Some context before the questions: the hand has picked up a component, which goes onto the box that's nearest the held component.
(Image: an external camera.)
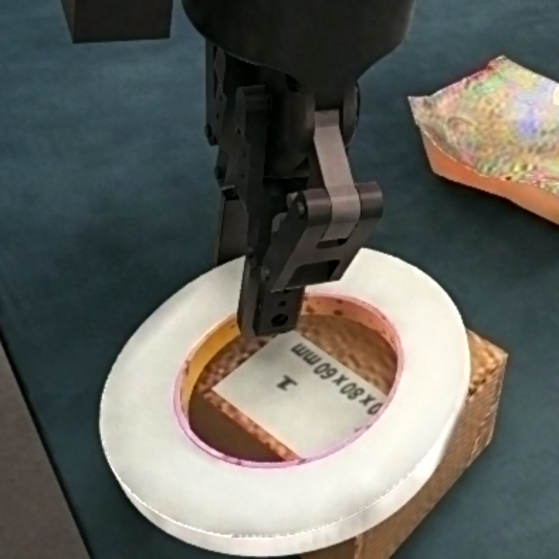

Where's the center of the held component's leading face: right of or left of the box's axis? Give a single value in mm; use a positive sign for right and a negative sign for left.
-10

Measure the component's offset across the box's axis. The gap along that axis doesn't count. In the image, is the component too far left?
Yes

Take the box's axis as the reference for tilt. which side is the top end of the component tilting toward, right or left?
left

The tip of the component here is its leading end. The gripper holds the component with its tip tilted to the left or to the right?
The tip is tilted to the right.

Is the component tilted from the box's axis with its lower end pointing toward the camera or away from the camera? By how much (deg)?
1° toward

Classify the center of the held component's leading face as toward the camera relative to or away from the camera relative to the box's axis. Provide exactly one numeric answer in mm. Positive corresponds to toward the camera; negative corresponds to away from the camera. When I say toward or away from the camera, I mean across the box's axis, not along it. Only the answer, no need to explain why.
26
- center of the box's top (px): [322, 350]
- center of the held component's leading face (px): [296, 391]
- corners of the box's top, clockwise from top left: [130, 347], [294, 219], [510, 353], [358, 516]
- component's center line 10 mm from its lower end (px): [293, 372]
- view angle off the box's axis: 39°
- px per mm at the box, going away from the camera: 2.1
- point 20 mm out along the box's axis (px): [321, 315]

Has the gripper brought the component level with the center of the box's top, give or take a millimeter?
no
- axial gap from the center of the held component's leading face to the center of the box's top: 12 mm
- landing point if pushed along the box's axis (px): [297, 412]
